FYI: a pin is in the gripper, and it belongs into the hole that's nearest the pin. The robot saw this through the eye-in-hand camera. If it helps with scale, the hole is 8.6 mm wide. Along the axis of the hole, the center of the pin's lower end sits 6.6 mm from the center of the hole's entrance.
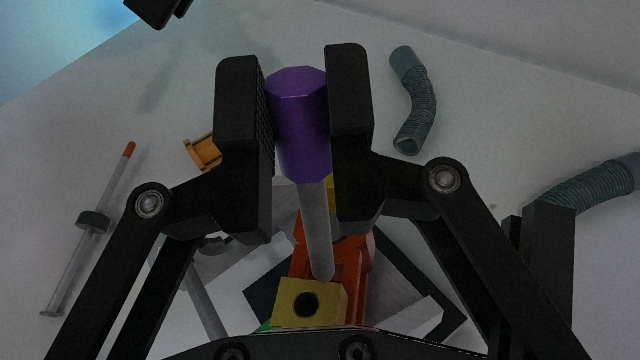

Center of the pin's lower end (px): [324, 276]
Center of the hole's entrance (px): [306, 304]
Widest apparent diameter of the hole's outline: 26 px
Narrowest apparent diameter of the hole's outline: 23 px
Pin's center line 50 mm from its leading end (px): [308, 172]
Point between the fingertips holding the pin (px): [296, 82]
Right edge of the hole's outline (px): [318, 303]
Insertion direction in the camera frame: [0.21, 0.57, 0.79]
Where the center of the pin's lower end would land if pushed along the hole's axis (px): [327, 283]
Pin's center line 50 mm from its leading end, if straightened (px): [283, 203]
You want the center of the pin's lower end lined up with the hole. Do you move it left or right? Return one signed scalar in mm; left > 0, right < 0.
8.2
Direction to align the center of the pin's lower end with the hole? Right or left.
Left
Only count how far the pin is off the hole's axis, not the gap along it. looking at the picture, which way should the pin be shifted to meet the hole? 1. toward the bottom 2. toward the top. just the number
1
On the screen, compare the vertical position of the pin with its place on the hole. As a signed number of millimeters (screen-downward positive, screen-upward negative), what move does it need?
+7.1 mm
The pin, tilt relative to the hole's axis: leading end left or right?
Left
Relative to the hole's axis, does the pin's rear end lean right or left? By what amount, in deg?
Right, 7 deg
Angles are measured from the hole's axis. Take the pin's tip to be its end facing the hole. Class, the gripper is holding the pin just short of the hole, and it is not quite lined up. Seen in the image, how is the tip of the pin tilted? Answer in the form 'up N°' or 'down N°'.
down 11°
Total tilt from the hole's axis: 13 deg
